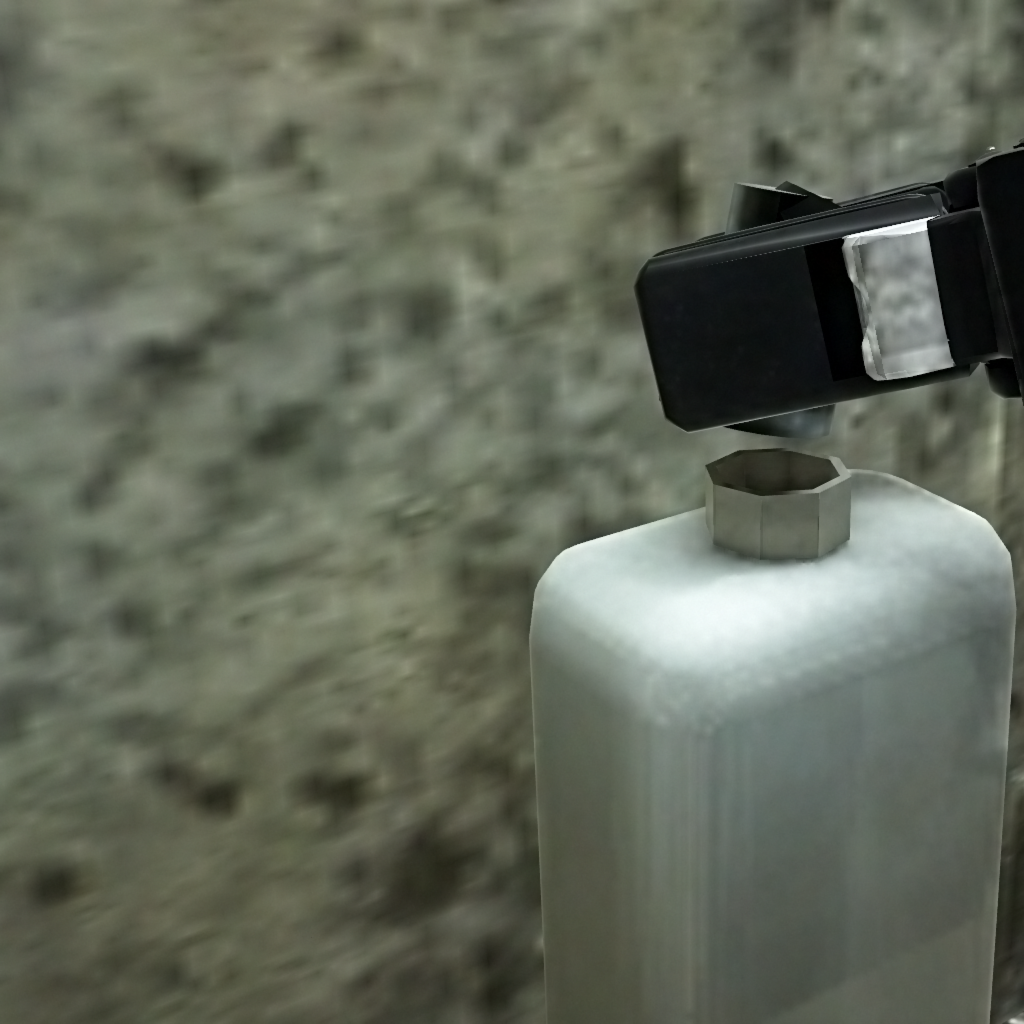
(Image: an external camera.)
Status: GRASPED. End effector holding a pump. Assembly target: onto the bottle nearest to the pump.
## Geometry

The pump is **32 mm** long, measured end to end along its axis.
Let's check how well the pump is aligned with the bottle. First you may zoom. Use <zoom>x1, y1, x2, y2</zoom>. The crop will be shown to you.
<zoom>550, 100, 1000, 550</zoom>
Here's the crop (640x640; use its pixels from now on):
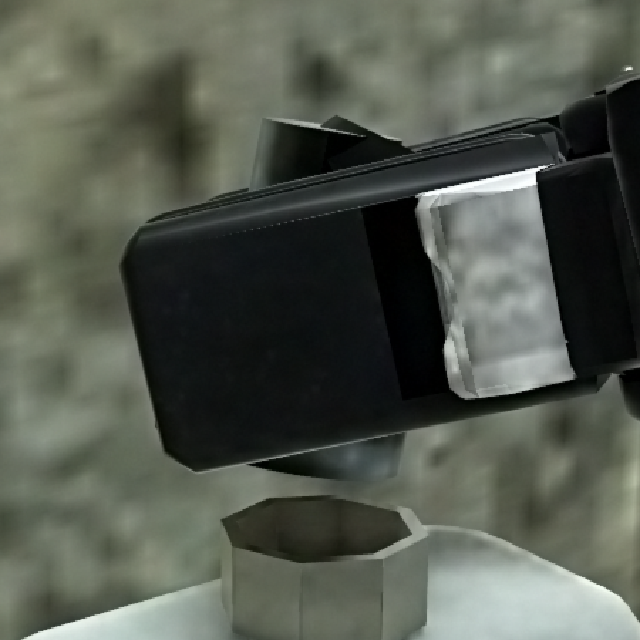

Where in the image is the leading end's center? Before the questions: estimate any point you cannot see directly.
(274, 451)

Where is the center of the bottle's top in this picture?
(322, 527)

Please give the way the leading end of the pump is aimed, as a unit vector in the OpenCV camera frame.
[-0.14, 0.97, 0.21]

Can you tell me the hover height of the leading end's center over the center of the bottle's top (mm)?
7.6 mm

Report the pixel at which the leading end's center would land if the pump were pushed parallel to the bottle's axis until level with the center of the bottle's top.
(274, 527)

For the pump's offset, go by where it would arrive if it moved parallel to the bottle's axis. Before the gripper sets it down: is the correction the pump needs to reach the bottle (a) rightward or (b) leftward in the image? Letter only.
a

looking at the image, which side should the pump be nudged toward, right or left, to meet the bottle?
right

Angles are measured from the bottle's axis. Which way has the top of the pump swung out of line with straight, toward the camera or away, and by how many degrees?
Away from the camera, 9.8°

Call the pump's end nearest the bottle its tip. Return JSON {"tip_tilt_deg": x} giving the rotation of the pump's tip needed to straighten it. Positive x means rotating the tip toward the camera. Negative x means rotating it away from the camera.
{"tip_tilt_deg": -9.8}
